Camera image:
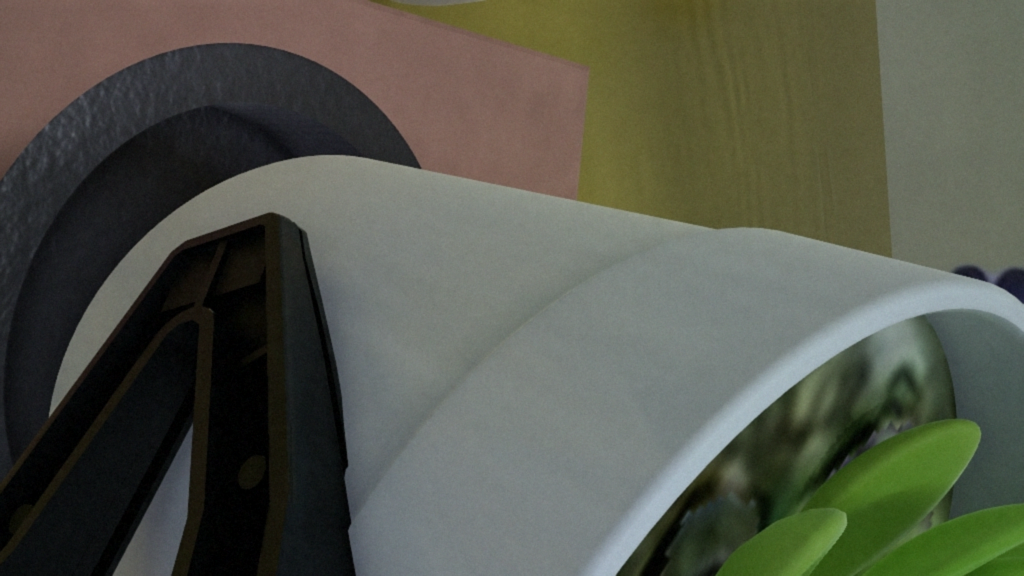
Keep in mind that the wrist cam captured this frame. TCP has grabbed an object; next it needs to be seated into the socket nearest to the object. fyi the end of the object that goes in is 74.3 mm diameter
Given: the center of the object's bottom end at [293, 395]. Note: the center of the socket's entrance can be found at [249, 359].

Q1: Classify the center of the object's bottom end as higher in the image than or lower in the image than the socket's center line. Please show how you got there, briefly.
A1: Leading end at [293, 395], socket at [249, 359]
Gap along the axis ≈ 11.5 mm
Pushed straight in, it lands at [241, 382]
Its miss has a component of 23.8 px down in the image
Scale that way ≈ 6.83 px/mm
Offset = 23.8 / 6.83 = 3.5 mm
Final answer: Lower
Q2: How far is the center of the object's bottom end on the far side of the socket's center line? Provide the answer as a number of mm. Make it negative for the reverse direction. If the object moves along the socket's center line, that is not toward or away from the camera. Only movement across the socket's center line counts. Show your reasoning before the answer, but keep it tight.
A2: Leading end at [293, 395], socket at [249, 359]
Gap along the axis ≈ 11.5 mm
Pushed straight in, it lands at [241, 382]
Its miss has a component of 2.7 px towards the camera
Scale that way ≈ 5.31 px/mm
Offset = 2.7 / 5.31 = 0.5 mm
Final answer: -0.5
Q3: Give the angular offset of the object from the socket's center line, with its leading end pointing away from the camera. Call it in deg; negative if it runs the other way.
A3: 5
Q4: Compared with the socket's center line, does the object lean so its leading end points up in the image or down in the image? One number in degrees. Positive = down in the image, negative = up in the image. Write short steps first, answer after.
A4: Leading end at [293, 395]
30 mm back along its center line: [419, 489]
If it were straight, that would be at [452, 434]
The difference has a component of 60.6 px down in the image
At about 8.17 px/mm, that's 60.6 / 8.17 = 7.4 mm
Its rear end leans asin(7.4 / 30) = 14° that way, so its leading end points up in the image
Final answer: -14
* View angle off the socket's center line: 40°
